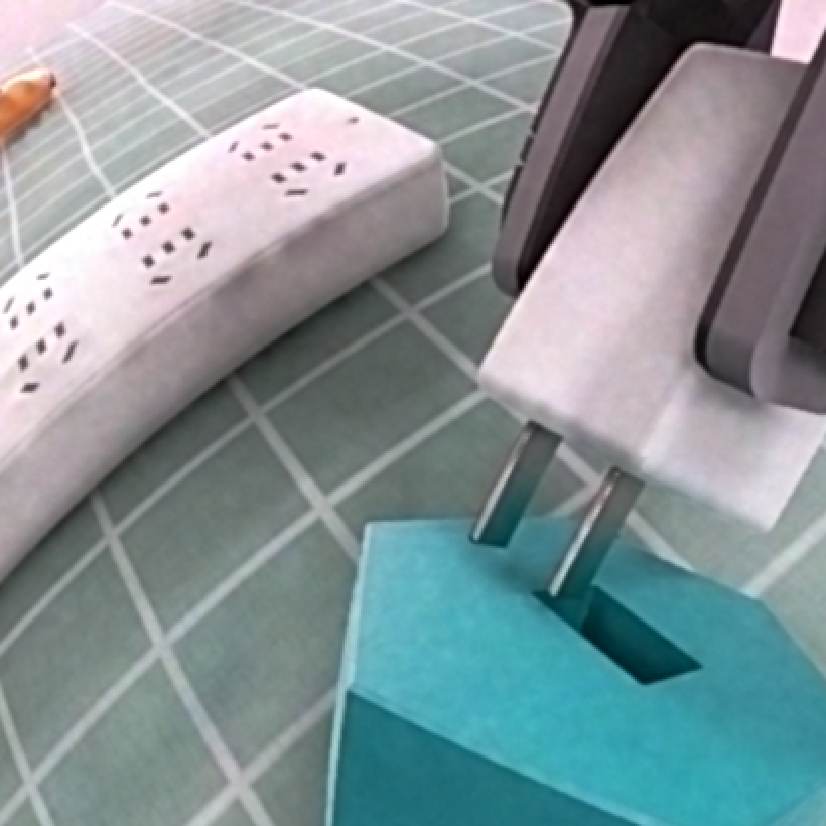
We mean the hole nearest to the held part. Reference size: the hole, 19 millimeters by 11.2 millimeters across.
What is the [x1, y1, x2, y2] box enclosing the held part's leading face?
[465, 538, 582, 603]
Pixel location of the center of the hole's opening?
(616, 629)
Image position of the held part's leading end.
(523, 570)
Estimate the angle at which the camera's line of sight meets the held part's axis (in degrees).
77
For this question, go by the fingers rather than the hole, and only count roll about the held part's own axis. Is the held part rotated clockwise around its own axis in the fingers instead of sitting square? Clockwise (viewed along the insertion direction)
no
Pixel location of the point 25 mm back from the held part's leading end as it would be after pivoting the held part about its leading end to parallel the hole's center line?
(595, 360)
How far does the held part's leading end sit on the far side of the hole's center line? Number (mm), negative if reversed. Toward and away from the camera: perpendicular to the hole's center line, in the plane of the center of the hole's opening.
+2.2
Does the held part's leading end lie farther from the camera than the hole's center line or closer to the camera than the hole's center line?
farther
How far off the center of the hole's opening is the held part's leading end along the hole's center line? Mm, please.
2.1 mm
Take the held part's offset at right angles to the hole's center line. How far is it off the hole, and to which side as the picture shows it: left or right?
12.2 mm to the left
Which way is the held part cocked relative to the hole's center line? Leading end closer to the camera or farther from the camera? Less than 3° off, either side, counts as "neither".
closer
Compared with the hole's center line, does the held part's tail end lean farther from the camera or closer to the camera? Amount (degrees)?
12° farther
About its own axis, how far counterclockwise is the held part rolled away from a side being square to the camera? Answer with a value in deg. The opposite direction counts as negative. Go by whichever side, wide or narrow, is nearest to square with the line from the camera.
-33
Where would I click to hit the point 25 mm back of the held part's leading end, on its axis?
(629, 374)
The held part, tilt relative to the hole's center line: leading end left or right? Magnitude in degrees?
8° left
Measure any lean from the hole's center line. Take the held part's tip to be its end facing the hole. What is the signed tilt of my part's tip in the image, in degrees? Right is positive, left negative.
-8°
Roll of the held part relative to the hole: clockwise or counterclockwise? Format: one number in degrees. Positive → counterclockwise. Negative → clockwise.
+8
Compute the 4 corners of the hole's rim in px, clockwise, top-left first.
(528, 591), (595, 584), (705, 667), (642, 686)
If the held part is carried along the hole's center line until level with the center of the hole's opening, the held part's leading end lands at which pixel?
(518, 586)
